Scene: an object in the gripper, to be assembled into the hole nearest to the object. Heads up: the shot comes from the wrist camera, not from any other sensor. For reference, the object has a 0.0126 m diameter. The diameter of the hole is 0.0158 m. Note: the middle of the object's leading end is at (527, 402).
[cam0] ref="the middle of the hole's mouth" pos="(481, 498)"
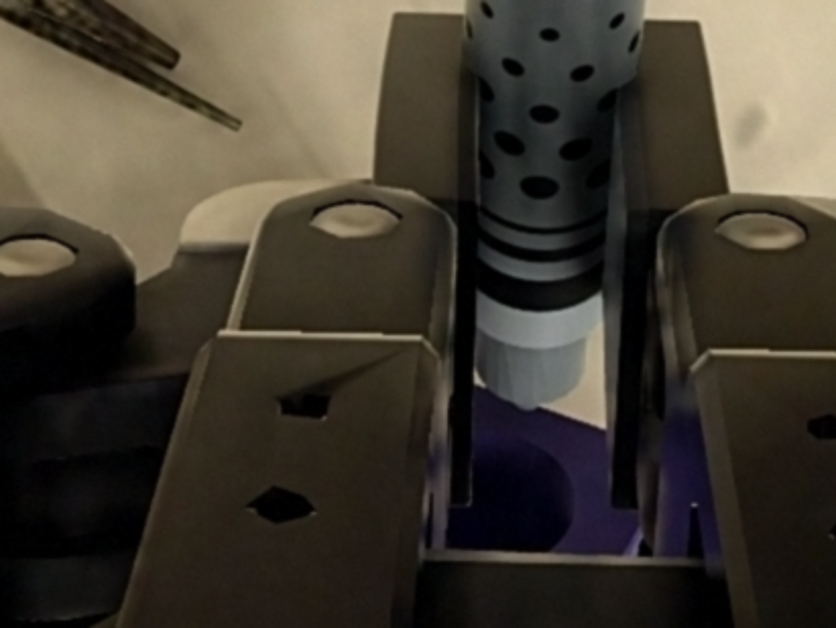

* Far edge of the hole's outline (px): (485, 430)
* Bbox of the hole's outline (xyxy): [386, 430, 575, 570]
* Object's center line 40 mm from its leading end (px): (547, 90)
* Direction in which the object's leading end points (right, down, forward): [0.00, 0.61, 0.79]
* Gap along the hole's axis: 2.3 mm
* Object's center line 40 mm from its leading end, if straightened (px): (551, 23)
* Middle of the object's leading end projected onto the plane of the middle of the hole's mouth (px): (525, 421)
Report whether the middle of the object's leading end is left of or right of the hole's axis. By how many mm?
Right, 3.4 mm
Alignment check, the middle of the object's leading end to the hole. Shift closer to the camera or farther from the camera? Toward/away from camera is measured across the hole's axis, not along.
Closer
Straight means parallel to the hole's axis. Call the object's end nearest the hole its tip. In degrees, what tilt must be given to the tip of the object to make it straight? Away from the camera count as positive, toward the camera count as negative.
-11°
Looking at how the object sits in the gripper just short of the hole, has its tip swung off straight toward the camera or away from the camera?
Its tip has swung 11° away from the camera.
